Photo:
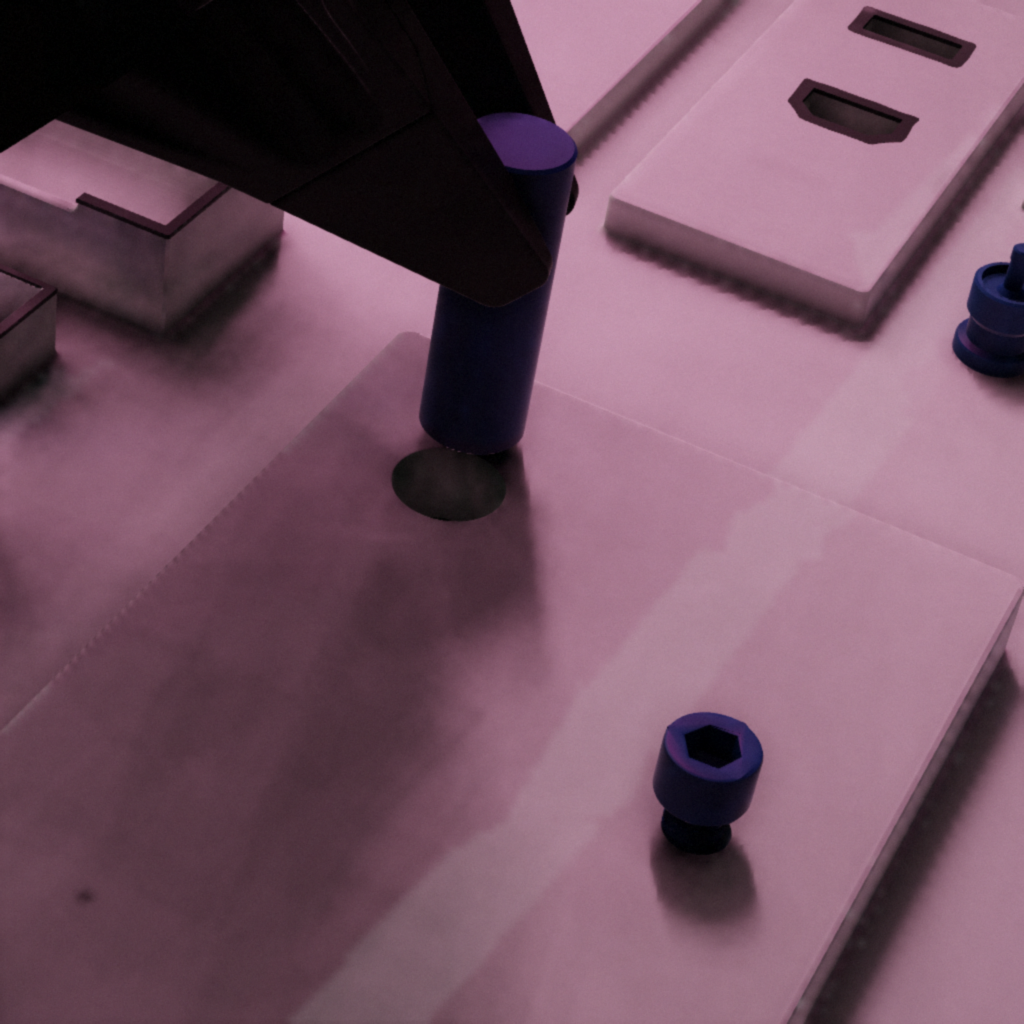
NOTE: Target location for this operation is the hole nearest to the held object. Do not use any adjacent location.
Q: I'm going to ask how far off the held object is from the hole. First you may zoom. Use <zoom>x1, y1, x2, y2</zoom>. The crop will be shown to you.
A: <zoom>270, 80, 780, 590</zoom>
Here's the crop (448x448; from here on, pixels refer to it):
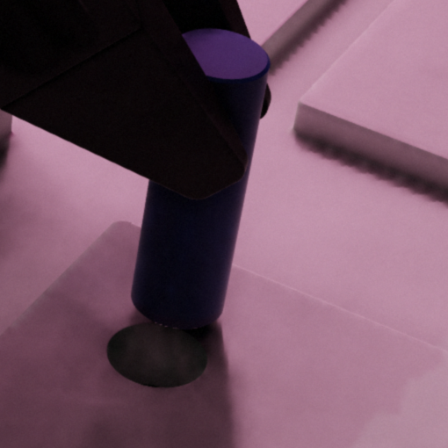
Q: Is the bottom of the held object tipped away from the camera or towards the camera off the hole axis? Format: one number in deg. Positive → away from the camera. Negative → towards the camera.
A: -0.7
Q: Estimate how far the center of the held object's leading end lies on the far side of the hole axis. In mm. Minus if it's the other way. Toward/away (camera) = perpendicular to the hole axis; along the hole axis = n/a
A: 11
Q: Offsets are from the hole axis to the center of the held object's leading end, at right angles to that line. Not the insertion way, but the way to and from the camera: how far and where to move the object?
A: 11 mm closer to the camera
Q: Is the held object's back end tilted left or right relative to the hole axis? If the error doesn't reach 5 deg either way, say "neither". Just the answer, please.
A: neither
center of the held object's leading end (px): [177, 301]
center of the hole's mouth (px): [157, 354]
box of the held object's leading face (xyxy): [130, 273, 223, 331]
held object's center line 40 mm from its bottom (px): [213, 104]
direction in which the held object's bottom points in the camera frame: [-0.15, 0.77, 0.62]
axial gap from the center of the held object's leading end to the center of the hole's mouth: 4 mm
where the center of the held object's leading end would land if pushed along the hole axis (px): [174, 318]
